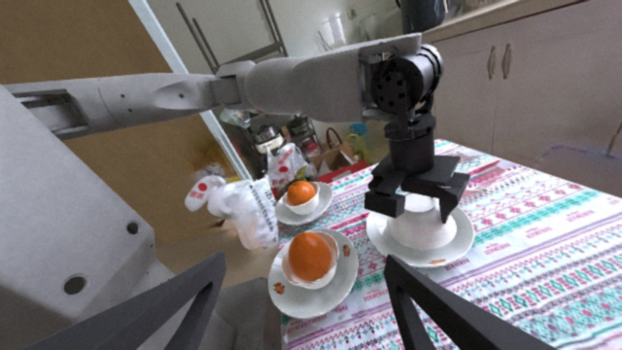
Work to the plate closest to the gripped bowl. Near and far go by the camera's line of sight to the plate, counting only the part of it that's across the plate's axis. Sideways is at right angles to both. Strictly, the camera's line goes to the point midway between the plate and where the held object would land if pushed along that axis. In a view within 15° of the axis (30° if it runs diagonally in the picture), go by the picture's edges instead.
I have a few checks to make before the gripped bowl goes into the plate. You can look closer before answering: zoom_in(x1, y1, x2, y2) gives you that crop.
zoom_in(370, 100, 610, 340)
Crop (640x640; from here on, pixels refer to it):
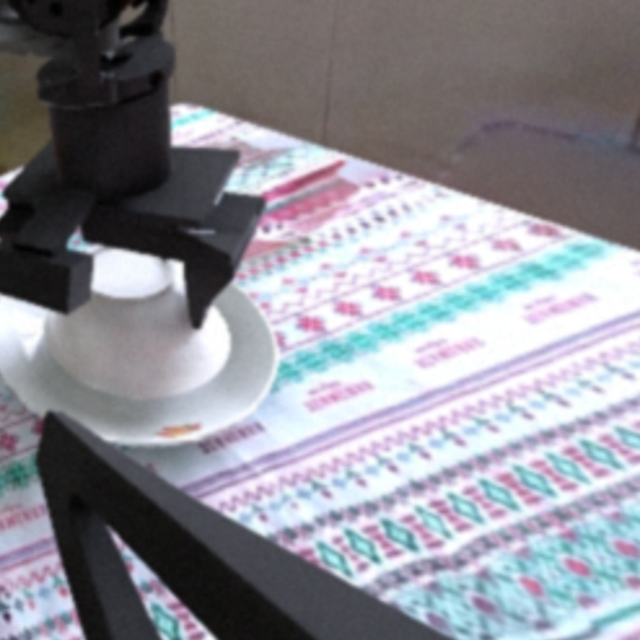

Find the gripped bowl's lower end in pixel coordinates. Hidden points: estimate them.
(129, 330)

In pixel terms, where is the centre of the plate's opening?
(114, 327)

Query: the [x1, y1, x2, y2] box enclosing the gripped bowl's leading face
[44, 275, 229, 399]

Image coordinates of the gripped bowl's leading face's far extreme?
(122, 275)

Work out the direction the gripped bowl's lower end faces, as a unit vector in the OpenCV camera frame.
[0.33, 0.82, 0.47]

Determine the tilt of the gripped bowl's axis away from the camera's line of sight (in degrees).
43

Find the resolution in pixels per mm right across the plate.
1.6

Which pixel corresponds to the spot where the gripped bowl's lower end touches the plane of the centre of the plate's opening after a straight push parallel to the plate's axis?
(130, 333)

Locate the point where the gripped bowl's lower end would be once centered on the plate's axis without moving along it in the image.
(114, 323)

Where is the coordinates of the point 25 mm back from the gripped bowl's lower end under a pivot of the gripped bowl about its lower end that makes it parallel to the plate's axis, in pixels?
(127, 304)

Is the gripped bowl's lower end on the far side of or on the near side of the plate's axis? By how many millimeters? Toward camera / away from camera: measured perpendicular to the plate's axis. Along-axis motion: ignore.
Unclear from this view: probably between 9.0 mm to the near side and 2.0 mm to the far side. I'd look again from closer, or from another side.

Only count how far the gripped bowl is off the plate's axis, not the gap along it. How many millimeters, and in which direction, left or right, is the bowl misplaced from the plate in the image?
9.2 mm, right
